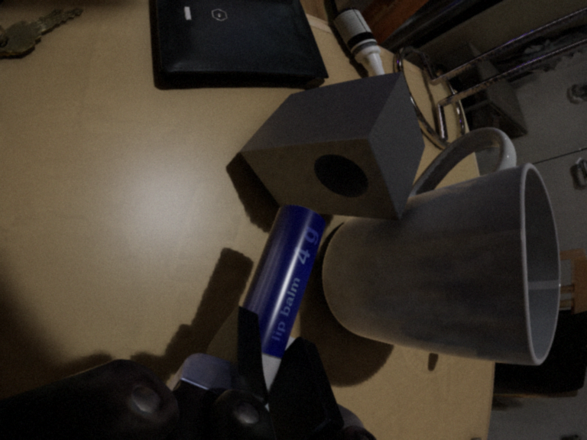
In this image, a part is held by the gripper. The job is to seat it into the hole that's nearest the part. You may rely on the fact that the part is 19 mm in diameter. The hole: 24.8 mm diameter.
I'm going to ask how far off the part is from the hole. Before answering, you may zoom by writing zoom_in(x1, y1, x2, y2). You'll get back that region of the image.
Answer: zoom_in(200, 100, 460, 360)
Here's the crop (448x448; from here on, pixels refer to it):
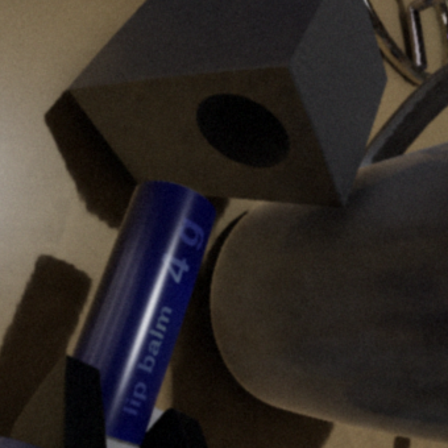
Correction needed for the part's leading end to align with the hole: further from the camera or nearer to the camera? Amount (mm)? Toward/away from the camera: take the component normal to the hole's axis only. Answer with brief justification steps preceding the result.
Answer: Leading end at (175, 201), hole at (241, 132)
Gap along the axis ≈ 24.7 mm
Pushed straight in, it lands at (221, 126)
Its miss has a component of 4.7 px further from the camera
Scale that way ≈ 2.46 px/mm
Offset = 4.7 / 2.46 = 1.9 mm
So: 1.9 mm nearer
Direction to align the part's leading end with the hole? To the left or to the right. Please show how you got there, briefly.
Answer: Leading end at (175, 201), hole at (241, 132)
Gap along the axis ≈ 24.7 mm
Pushed straight in, it lands at (221, 126)
Its miss has a component of 21.2 px to the left
Scale that way ≈ 4.07 px/mm
Offset = 21.2 / 4.07 = 5.2 mm
So: Right
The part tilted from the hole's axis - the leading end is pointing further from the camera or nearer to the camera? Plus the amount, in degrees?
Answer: 2° nearer
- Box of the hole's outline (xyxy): [196, 93, 289, 167]
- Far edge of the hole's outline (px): (226, 157)
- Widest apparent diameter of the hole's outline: 102 px
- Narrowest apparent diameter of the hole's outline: 62 px
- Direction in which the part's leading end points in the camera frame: [0.31, -0.86, 0.41]
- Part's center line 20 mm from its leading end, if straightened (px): (131, 275)
